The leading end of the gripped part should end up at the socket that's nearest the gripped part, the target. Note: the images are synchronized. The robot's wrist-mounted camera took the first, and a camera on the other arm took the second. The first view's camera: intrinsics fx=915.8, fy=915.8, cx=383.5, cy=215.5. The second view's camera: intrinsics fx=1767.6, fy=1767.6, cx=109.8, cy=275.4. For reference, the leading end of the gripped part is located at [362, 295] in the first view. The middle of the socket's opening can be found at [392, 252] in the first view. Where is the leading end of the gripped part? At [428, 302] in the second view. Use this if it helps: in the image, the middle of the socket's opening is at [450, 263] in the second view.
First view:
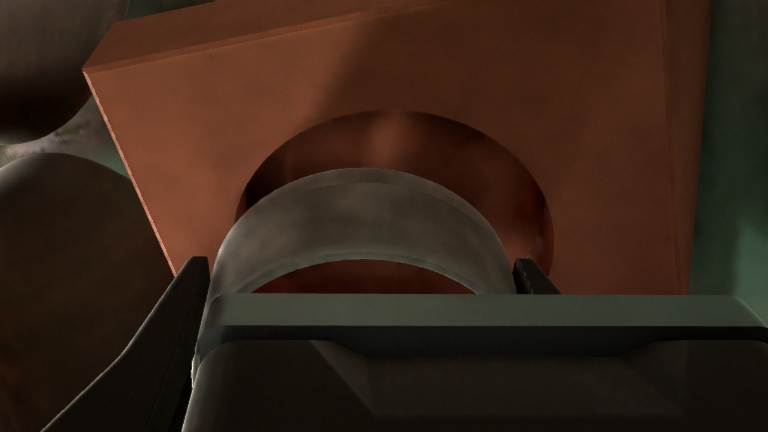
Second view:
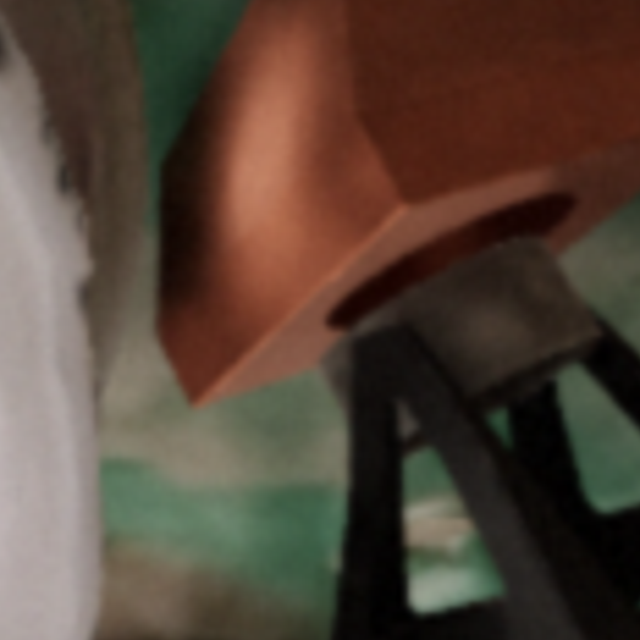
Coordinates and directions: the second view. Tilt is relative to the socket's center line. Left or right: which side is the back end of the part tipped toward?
Right
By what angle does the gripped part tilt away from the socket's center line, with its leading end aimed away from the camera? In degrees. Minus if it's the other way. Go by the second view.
-2
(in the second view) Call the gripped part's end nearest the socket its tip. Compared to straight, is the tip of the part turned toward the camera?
Yes
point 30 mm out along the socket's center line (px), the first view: [388, 359]
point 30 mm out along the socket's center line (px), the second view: [513, 382]
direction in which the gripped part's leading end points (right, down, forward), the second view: [-0.46, -0.85, 0.26]
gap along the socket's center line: 5.7 mm
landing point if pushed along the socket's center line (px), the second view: [416, 280]
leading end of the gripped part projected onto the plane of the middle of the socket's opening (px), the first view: [364, 276]
